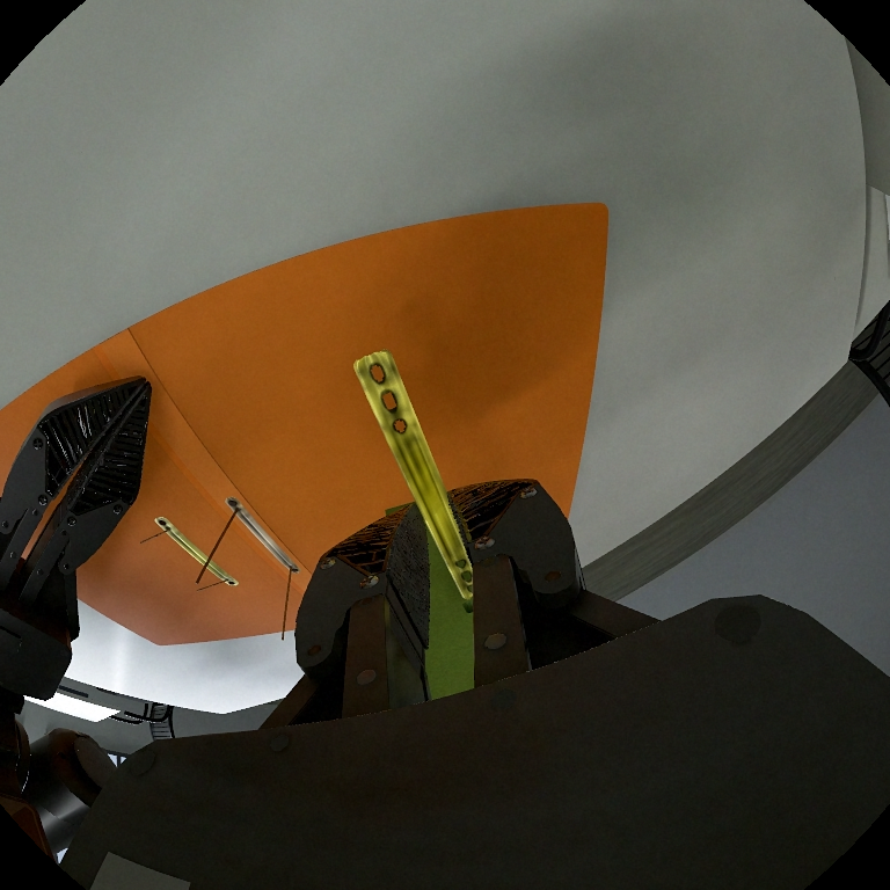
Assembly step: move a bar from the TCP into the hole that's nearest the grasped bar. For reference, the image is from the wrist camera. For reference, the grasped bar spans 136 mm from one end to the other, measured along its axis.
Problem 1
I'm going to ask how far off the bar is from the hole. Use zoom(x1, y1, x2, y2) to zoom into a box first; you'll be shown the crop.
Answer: zoom(410, 530, 530, 650)
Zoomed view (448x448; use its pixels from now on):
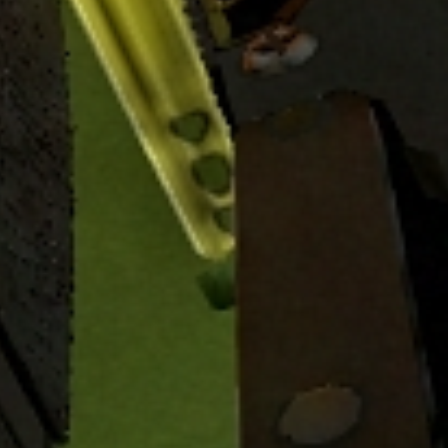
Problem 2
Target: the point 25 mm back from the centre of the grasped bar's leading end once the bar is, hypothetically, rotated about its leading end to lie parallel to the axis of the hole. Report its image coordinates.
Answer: (228, 180)
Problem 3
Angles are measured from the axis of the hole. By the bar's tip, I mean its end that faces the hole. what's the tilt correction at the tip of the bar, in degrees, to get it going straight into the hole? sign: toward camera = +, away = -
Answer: -15°
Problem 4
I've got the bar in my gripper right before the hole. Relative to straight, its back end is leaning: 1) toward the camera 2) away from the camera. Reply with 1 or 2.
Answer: 2
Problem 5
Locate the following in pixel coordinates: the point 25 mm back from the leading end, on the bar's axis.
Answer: (198, 143)
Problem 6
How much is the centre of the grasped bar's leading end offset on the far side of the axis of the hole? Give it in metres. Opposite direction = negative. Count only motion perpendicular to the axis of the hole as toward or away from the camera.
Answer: 0.0024
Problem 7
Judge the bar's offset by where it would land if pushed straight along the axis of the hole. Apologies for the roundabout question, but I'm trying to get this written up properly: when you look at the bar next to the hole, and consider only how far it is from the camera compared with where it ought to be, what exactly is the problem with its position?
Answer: It's too far from the camera
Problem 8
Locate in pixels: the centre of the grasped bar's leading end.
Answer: (246, 246)
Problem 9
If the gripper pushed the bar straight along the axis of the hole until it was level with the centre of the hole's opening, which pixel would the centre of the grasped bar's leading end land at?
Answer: (251, 263)
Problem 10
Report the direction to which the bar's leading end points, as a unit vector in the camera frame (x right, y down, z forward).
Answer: [0.30, 0.80, 0.52]
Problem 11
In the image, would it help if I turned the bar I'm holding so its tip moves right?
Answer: No
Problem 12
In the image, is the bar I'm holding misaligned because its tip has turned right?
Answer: Yes
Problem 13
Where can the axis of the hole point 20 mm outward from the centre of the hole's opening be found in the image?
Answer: (249, 228)
